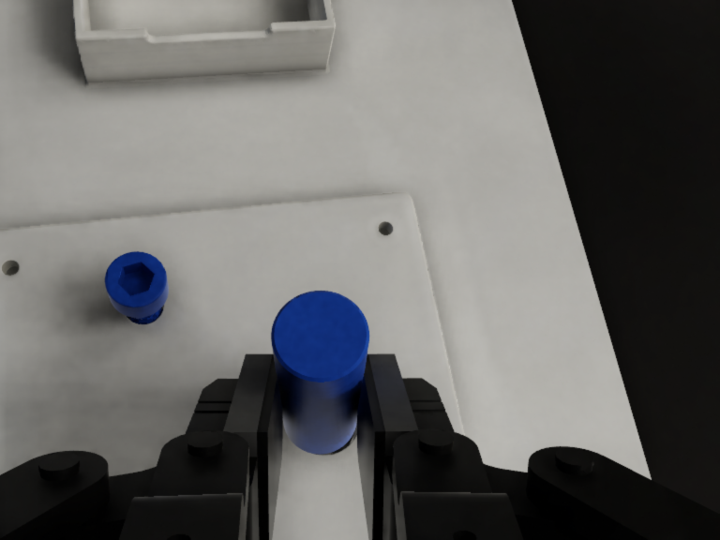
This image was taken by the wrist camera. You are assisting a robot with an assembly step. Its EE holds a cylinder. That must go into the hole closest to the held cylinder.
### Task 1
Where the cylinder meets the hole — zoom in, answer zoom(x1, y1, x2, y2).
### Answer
zoom(210, 290, 460, 540)
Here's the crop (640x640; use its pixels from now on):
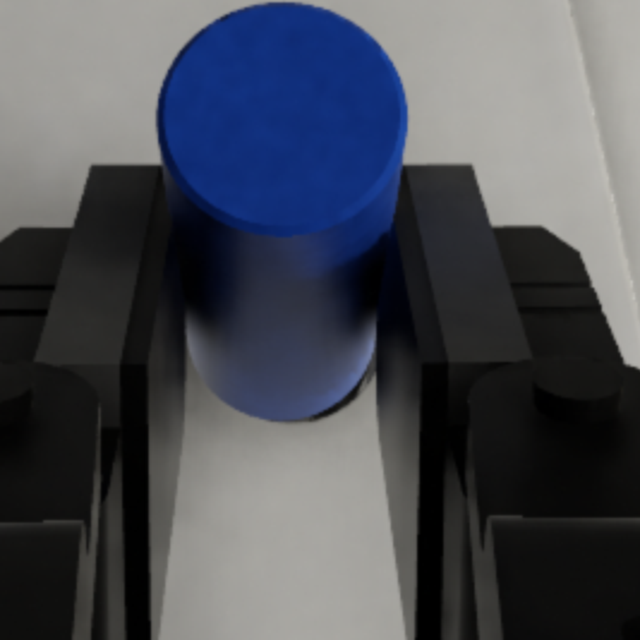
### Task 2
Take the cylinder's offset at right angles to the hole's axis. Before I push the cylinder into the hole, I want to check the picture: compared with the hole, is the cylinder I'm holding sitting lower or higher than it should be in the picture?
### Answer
lower
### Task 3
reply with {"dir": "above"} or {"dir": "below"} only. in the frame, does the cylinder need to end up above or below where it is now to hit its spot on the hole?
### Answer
{"dir": "above"}
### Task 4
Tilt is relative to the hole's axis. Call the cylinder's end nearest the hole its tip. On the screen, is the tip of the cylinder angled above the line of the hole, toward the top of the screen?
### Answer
No
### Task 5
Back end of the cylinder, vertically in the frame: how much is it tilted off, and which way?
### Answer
5°, up
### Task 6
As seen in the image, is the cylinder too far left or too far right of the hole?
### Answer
Too far left
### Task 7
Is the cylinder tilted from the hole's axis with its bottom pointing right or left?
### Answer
right
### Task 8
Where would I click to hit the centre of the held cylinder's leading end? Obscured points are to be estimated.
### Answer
[281, 328]
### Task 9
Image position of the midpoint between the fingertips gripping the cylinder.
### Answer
[280, 322]
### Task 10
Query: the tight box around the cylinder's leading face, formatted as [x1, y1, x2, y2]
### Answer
[186, 237, 375, 422]
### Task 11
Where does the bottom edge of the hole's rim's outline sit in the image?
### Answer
[288, 423]
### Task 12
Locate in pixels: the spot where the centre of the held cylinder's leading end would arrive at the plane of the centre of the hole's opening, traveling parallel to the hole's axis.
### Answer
[268, 349]
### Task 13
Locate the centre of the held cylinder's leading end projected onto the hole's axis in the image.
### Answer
[305, 302]
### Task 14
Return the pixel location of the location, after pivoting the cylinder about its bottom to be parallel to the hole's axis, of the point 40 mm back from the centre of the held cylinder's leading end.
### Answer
[350, 217]
